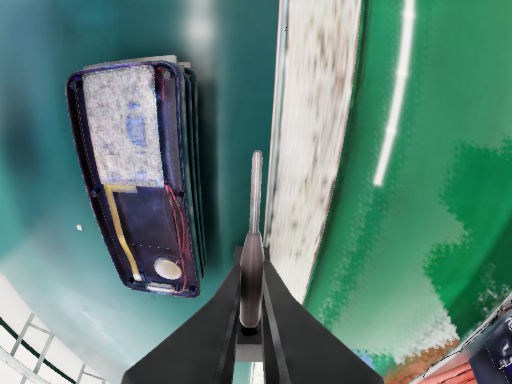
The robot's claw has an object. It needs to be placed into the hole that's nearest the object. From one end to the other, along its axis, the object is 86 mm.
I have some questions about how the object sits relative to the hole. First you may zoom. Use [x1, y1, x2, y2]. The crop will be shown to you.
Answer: [200, 250, 300, 350]
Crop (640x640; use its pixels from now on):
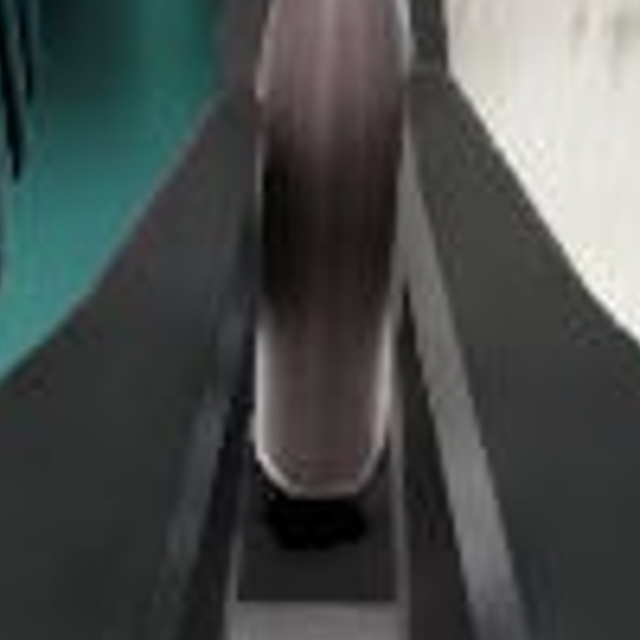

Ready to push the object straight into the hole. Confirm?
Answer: Not yet. Swing the object's back end 13° toward the viewer, pivoting on its leading end. Then guide it straight in.
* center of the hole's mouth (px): x=316, y=491
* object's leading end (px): x=318, y=466
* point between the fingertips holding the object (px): x=331, y=139
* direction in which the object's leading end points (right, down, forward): [-0.05, 0.95, 0.31]
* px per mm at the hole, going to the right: 12.3
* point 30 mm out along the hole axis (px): x=328, y=285
